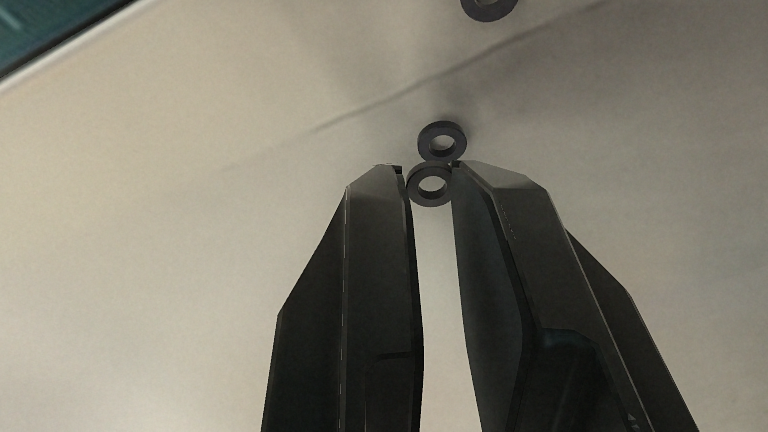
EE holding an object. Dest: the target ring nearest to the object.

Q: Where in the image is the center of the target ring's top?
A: [442, 146]

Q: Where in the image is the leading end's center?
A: [431, 180]

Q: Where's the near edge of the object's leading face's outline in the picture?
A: [427, 159]

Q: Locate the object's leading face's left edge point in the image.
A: [405, 184]

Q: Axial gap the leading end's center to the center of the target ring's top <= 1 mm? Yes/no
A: No

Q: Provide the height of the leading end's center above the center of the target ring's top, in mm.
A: 9.0 mm

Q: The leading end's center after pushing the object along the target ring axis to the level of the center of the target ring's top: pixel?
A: [426, 149]

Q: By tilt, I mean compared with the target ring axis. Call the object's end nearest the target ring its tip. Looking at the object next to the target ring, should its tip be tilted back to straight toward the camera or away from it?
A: Its tip should be tilted back toward the camera.

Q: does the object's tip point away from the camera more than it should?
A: yes

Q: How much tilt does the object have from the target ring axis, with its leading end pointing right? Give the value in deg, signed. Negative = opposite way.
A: 1

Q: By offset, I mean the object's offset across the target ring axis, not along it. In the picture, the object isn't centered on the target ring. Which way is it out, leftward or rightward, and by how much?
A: Leftward, 3.0 mm

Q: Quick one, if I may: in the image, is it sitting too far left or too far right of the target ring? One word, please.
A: left
